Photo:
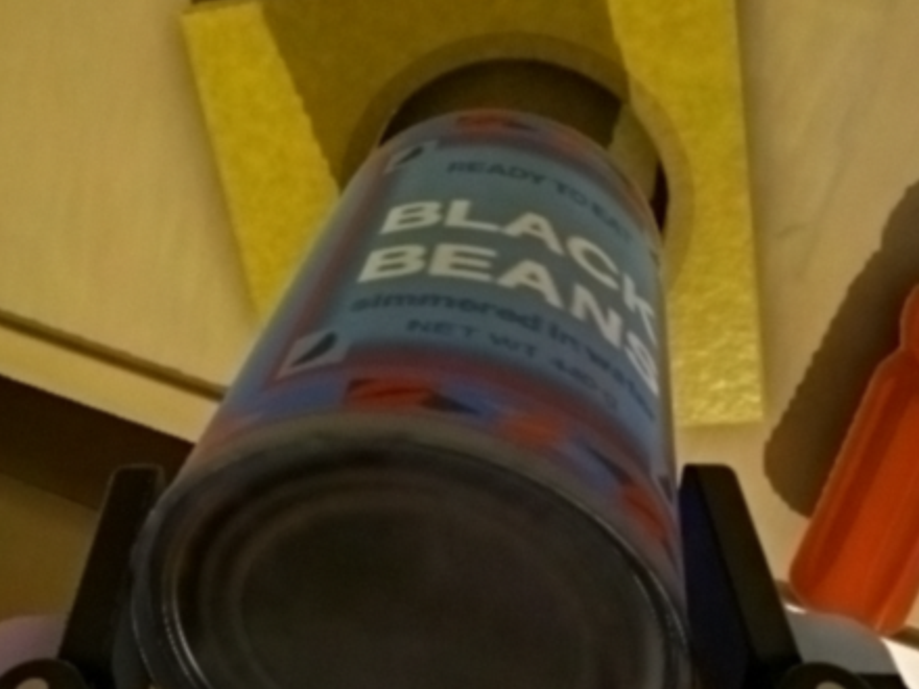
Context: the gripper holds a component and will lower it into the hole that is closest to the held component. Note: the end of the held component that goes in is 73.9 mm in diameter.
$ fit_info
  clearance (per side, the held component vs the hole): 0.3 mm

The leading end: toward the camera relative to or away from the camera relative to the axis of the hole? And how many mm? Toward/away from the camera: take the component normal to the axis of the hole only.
4 mm away

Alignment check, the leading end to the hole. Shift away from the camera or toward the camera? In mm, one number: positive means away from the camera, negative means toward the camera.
-4

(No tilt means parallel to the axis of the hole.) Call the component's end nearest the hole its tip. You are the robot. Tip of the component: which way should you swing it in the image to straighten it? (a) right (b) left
a

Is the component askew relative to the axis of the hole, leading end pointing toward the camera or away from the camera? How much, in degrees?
5 deg toward
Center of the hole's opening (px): (511, 211)
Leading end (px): (493, 266)
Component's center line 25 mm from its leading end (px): (479, 323)
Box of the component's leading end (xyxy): [332, 109, 662, 404]
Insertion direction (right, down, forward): [0.20, -0.38, 0.90]
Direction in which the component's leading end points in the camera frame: [0.19, -0.47, 0.86]
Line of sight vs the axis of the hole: 20 deg
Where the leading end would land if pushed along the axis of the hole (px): (505, 227)
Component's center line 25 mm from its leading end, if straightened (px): (478, 312)
